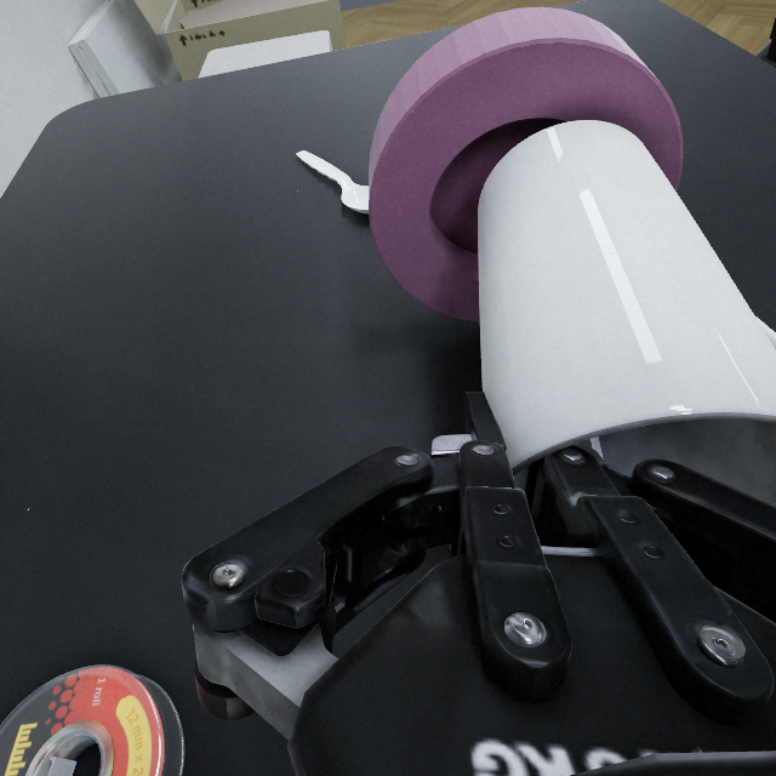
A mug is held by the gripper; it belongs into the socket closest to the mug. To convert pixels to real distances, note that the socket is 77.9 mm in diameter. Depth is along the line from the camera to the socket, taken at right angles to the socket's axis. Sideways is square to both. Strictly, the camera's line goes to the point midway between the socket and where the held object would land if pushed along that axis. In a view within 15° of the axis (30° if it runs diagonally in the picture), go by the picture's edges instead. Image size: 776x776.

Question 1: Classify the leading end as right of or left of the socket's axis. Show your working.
Leading end at [561, 200], socket at [520, 212]
Gap along the axis ≈ 3.2 mm
Pushed straight in, it lands at [559, 196]
Its miss has a component of 43.0 px right
Scale that way ≈ 2.56 px/mm
Offset = 43.0 / 2.56 = 16.8 mm
=> right
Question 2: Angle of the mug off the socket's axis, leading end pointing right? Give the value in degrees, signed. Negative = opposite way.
4
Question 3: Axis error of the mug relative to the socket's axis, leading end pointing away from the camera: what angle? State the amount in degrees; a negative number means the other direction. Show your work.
Leading end at [561, 200]
50 mm back along its center line: [586, 287]
If it were straight, that would be at [594, 277]
The difference has a component of 7.1 px farther from the camera
At about 2.03 px/mm, that's 7.1 / 2.03 = 3.5 mm
Its back end leans asin(3.5 / 50) = 4° that way, so its leading end points closer to the camera
=> -4
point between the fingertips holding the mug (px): [492, 422]
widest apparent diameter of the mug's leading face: 183 px
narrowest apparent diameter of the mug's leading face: 132 px
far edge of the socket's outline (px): [546, 275]
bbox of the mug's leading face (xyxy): [477, 118, 651, 263]
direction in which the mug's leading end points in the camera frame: [0.00, -0.83, 0.56]
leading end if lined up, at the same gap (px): [521, 216]
